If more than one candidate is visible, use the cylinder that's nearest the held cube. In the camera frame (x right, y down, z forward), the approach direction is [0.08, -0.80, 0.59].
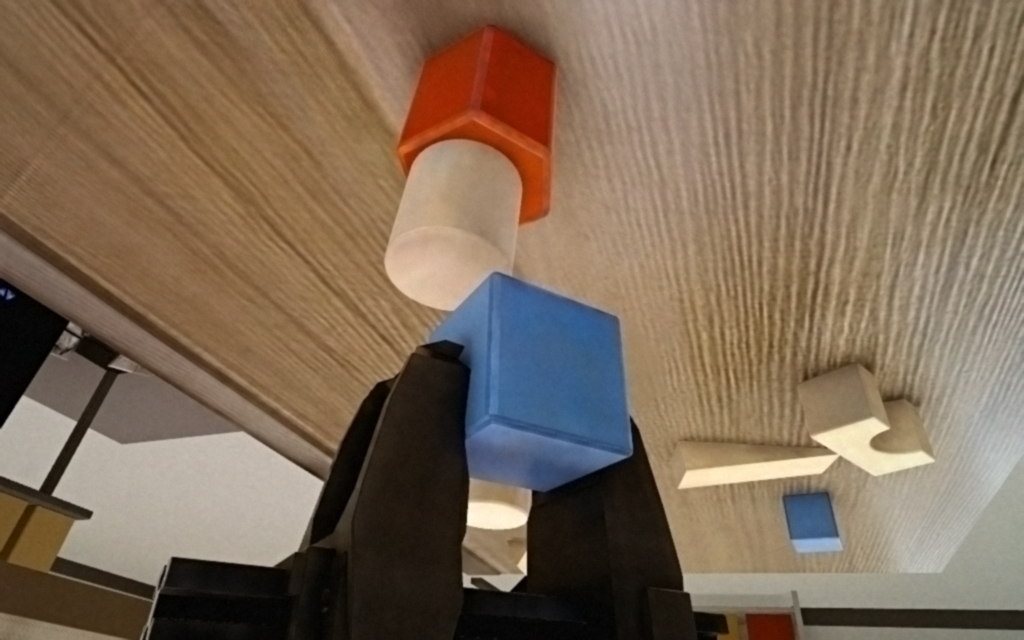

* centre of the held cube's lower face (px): [521, 325]
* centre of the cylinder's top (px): [447, 274]
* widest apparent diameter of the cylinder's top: 129 px
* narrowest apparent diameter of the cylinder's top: 82 px
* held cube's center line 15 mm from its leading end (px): [521, 392]
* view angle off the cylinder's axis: 50°
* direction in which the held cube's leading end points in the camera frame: [0.01, -0.85, 0.53]

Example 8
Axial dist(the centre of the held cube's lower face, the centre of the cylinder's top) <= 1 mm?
no
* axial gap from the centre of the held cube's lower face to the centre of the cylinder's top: 15 mm
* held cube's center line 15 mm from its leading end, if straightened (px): [516, 389]
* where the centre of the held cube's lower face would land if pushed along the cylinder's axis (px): [526, 269]

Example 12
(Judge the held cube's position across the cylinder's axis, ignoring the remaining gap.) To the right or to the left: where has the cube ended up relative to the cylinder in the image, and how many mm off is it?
To the right, 17 mm

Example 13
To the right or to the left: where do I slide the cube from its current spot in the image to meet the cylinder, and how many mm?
To the left, 17 mm

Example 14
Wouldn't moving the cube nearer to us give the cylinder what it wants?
No

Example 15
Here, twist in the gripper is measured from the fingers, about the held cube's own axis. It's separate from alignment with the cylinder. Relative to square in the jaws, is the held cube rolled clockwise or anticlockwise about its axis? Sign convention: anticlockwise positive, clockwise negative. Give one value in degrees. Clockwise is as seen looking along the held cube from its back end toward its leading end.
1

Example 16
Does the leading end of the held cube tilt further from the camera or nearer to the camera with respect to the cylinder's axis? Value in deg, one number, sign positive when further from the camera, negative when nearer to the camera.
-4

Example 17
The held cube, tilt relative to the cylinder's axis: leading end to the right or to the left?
left

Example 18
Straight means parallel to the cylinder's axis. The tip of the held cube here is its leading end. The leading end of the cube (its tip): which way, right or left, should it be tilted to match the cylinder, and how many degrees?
Right, 5°

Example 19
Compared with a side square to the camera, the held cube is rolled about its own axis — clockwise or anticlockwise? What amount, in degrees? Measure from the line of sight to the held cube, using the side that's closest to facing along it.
clockwise, 33°
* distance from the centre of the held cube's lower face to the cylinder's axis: 18 mm
